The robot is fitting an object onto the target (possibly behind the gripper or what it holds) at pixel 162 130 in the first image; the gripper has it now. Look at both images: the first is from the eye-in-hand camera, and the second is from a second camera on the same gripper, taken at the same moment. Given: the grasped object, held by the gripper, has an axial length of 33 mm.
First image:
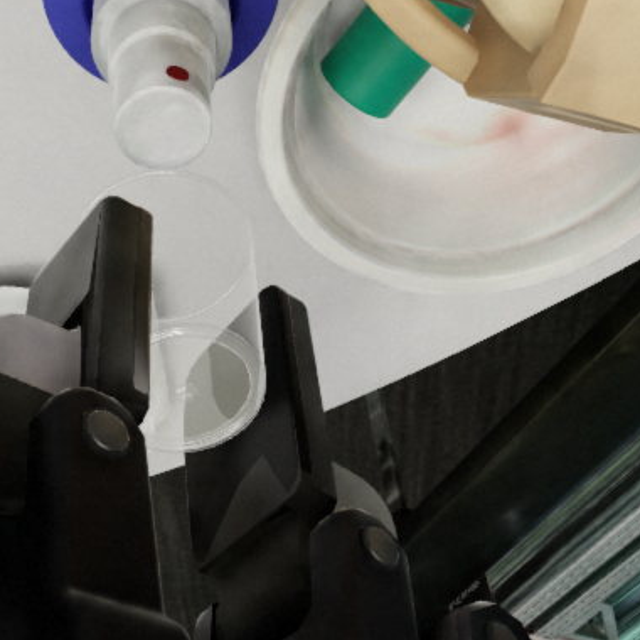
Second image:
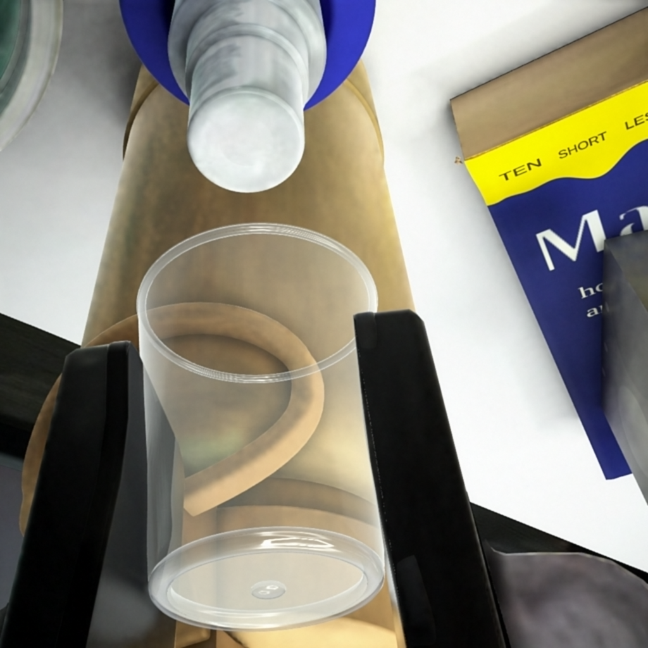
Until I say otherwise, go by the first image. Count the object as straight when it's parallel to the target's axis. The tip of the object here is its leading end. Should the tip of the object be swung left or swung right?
It should be swung right.
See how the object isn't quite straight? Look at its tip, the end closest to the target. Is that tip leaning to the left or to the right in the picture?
Left
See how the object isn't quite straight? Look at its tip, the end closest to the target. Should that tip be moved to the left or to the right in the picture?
Right
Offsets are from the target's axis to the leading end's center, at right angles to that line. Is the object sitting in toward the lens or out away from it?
in
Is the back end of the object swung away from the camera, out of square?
No
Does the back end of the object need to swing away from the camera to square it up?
Yes
